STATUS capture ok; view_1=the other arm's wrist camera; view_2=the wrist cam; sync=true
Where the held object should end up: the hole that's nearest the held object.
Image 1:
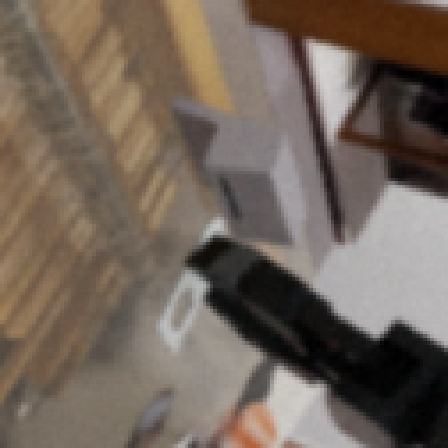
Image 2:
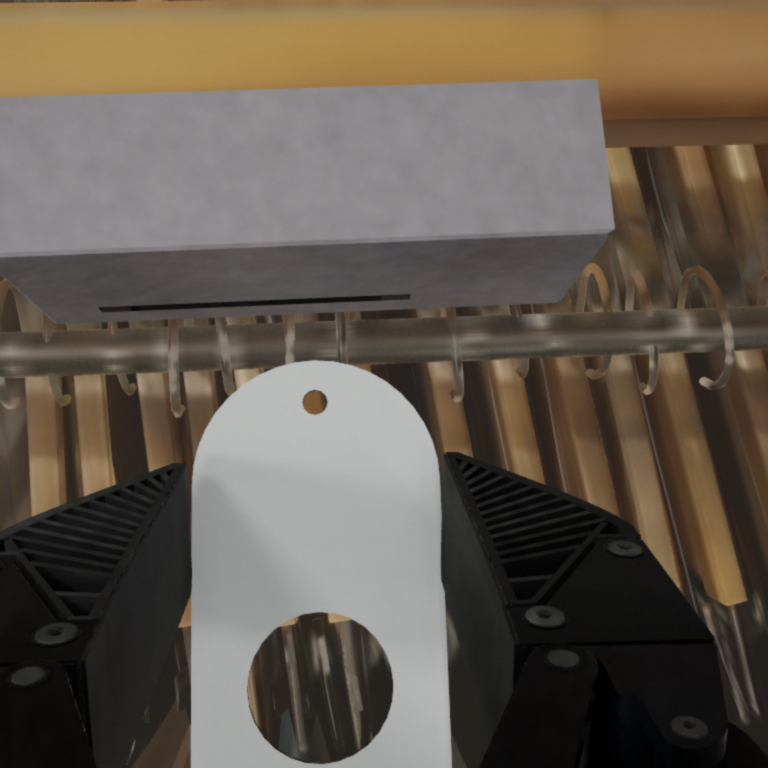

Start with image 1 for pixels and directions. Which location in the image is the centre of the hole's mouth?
(230, 198)
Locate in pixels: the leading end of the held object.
(222, 222)
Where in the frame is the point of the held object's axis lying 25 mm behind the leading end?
(207, 255)
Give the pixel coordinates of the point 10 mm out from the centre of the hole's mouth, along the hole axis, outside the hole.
(225, 212)
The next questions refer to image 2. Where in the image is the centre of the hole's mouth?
(256, 303)
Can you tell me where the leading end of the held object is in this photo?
(314, 360)
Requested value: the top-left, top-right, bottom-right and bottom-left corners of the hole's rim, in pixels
(127, 306), (382, 295), (381, 300), (131, 310)
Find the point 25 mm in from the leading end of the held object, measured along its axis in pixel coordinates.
(316, 482)
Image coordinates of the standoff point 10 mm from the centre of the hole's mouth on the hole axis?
(257, 350)
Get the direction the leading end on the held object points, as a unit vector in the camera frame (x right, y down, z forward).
[-0.03, -0.99, 0.17]
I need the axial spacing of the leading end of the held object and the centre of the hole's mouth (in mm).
12.0
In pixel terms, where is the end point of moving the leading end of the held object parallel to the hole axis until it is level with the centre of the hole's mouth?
(311, 305)
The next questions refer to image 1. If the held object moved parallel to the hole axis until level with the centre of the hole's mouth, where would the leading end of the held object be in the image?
(228, 206)
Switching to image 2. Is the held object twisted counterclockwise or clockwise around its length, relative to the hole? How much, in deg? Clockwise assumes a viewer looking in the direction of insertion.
0 degrees
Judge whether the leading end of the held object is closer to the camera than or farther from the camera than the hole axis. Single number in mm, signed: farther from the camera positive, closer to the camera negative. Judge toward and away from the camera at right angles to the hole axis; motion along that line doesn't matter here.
2.3
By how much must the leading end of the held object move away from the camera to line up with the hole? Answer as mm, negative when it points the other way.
-2.3
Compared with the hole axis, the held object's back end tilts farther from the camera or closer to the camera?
Farther
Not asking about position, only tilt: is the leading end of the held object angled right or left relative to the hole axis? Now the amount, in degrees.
1 degree right
